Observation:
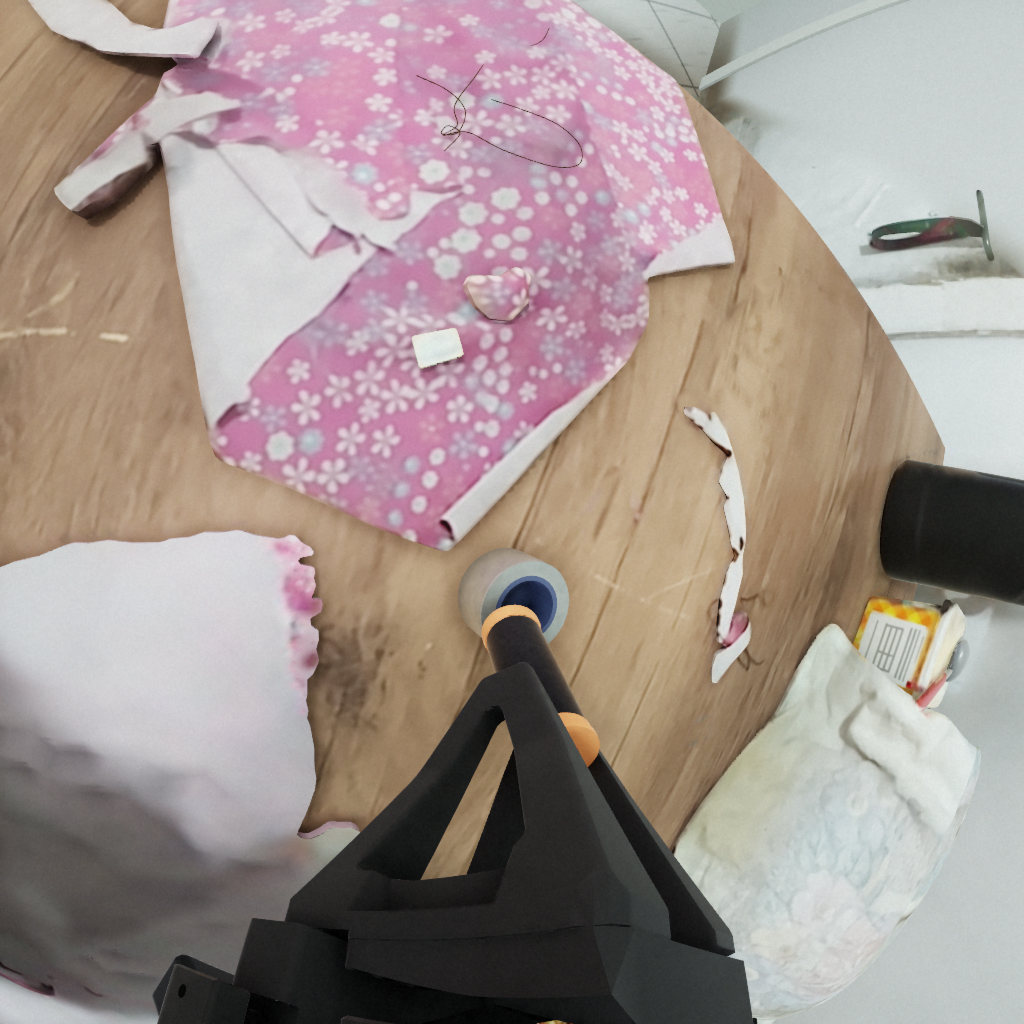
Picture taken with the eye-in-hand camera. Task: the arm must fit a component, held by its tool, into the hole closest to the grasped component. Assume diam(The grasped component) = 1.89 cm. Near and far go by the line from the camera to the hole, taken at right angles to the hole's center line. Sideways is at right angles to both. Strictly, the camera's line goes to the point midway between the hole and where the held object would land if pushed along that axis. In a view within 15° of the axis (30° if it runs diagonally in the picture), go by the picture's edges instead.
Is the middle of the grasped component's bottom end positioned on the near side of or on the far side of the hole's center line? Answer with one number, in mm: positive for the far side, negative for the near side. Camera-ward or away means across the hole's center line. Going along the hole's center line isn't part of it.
-6
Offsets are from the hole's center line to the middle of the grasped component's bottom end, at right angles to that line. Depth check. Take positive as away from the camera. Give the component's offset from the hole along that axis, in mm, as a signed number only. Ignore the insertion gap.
-6
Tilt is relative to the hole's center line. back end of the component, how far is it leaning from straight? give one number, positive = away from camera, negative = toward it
-5°
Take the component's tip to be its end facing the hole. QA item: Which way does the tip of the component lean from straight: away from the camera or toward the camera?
The tip leans 5° away from the camera.
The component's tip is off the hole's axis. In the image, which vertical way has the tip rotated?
Up
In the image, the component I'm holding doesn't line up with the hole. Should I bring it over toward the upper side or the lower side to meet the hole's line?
upper
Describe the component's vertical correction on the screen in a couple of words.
Move it up
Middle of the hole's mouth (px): [527, 609]
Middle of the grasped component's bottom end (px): [510, 629]
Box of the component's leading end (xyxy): [481, 604, 539, 653]
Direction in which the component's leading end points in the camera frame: [-0.21, -0.32, 0.92]
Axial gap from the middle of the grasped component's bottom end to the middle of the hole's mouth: 7 mm
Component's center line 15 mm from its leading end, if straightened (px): [533, 646]
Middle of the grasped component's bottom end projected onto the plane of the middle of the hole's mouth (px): [501, 622]
